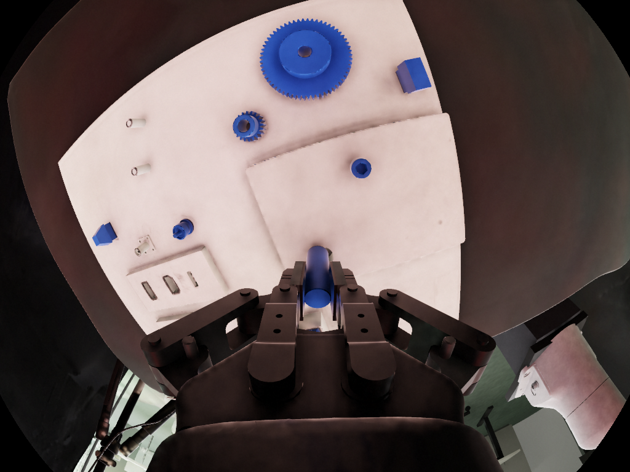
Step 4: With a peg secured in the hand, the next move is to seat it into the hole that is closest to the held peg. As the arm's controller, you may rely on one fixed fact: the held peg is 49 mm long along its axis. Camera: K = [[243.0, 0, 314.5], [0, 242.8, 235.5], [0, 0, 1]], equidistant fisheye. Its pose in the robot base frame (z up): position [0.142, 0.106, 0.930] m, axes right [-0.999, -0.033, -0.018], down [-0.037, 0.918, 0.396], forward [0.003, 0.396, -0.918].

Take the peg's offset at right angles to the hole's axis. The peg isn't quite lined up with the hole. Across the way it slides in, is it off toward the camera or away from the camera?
toward
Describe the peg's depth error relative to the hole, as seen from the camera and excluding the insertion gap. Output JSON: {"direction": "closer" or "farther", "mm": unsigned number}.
{"direction": "closer", "mm": 3.6}
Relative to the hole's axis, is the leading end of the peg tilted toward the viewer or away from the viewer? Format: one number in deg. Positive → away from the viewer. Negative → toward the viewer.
-4
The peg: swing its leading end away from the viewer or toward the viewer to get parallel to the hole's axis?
away
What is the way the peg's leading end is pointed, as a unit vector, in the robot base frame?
[0.01, -0.07, -1.00]
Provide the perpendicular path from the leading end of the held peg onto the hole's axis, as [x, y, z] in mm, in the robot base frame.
[-3.8, 3.4, 0.0]
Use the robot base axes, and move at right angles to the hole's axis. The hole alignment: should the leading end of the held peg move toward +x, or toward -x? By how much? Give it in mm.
-x, 3.8 mm
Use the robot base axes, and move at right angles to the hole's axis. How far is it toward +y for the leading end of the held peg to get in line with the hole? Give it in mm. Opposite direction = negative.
3.4
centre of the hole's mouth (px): (322, 257)
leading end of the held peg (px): (317, 254)
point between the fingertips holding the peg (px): (317, 279)
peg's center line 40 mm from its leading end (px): (317, 288)
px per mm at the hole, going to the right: 1.3
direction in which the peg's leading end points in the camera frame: [0.01, -0.46, 0.89]
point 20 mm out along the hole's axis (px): (322, 271)
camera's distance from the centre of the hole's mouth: 18.5 cm
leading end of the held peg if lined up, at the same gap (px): (322, 258)
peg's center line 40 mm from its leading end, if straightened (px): (317, 285)
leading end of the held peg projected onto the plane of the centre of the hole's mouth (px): (317, 253)
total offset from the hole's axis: 5.1 mm
